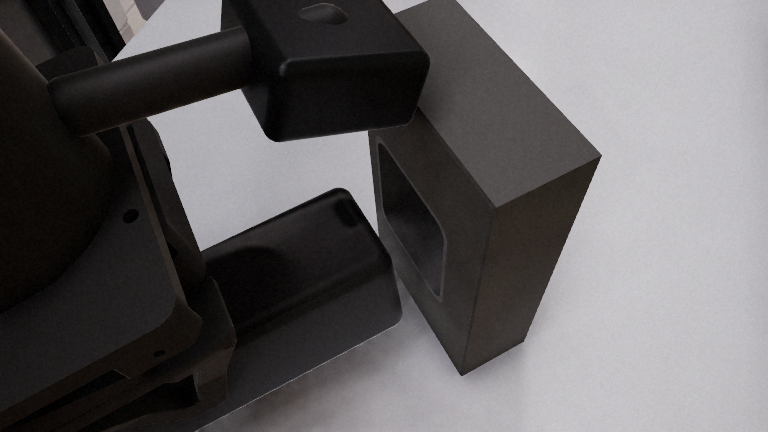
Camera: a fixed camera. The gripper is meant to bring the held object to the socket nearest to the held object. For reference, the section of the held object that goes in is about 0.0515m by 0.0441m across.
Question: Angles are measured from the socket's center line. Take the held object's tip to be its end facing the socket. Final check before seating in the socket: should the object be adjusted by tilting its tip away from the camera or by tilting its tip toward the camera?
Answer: It should be adjusted by tilting its tip 2° away from the camera.
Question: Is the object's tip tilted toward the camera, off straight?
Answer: Yes.
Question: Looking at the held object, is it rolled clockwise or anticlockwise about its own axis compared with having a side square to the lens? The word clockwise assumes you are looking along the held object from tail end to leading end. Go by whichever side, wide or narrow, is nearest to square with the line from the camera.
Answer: Anticlockwise
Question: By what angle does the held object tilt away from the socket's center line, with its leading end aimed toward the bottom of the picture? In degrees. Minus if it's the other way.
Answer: -1
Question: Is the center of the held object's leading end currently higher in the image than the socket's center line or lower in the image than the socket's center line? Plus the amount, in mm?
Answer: Lower, 5 mm
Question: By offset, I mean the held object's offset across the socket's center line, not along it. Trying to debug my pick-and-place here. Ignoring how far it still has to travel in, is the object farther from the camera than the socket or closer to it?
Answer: Farther
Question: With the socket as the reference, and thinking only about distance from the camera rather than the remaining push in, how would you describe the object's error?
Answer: Further from the camera than the target
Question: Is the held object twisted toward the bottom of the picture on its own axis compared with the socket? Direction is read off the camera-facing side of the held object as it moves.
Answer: No
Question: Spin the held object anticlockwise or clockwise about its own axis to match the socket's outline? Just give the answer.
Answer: Clockwise
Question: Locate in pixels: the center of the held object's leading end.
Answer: (376, 252)
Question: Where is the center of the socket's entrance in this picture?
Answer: (409, 222)
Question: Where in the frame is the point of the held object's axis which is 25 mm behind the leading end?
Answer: (320, 281)
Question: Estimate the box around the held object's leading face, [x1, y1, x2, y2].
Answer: [344, 182, 406, 319]
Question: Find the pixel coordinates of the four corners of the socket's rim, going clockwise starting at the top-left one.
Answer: (377, 136), (444, 232), (439, 301), (383, 215)
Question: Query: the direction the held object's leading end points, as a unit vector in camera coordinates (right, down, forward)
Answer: [0.88, -0.44, 0.19]
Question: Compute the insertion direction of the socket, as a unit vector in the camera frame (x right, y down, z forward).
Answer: [0.88, -0.42, 0.22]
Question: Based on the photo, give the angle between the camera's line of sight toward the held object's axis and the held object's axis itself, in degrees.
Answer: 81 deg
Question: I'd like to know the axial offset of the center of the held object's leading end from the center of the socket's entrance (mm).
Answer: 15 mm
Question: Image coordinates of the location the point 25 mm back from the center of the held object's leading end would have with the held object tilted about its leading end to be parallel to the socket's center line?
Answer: (320, 280)
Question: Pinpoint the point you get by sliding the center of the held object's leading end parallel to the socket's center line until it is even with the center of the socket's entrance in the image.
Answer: (408, 236)
